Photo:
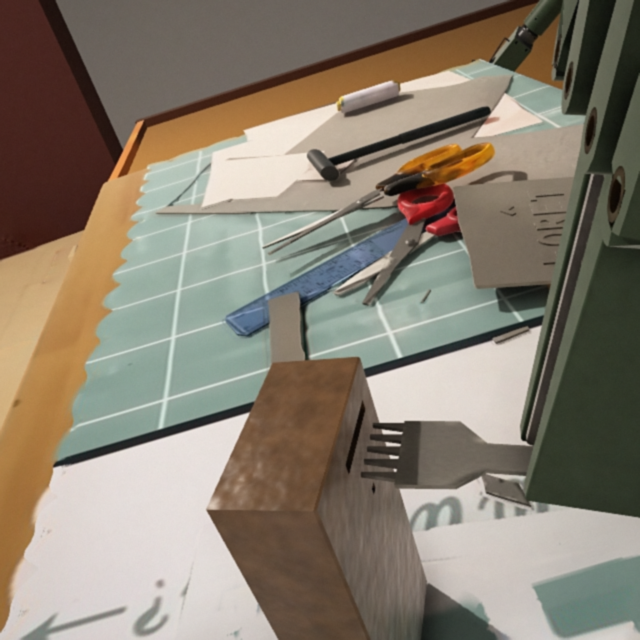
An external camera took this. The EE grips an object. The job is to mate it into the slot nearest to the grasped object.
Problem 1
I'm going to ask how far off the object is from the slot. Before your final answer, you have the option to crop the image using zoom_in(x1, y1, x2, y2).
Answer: zoom_in(270, 300, 550, 580)
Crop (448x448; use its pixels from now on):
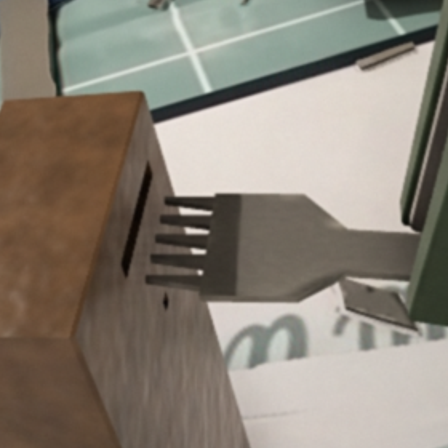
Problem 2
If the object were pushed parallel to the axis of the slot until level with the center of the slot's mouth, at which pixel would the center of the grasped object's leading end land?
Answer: (143, 238)
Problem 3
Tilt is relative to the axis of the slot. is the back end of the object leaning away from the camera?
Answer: yes
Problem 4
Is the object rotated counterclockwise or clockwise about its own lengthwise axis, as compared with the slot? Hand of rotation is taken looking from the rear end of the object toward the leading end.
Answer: counterclockwise
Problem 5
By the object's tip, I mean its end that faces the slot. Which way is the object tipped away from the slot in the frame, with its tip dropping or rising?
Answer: rising
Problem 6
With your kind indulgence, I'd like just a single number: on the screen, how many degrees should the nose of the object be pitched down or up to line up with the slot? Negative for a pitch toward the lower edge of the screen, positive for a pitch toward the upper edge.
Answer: -5°
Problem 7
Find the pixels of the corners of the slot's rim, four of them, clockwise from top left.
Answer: (147, 159), (152, 174), (126, 280), (120, 264)
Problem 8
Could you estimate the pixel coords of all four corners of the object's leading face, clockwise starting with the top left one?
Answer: (160, 195), (161, 201), (145, 284), (144, 279)
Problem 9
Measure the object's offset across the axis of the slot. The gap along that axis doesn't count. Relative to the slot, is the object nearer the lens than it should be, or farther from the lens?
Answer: Farther
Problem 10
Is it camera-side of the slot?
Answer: No.
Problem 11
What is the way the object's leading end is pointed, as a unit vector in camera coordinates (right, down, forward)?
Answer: [-0.97, -0.01, 0.25]
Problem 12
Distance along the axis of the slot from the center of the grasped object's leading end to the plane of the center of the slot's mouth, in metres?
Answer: 0.002 m
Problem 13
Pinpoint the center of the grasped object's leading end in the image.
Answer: (153, 238)
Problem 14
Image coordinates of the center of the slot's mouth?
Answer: (137, 216)
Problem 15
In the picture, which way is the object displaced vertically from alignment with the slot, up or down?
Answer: Down
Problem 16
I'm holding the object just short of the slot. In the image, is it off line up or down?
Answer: down
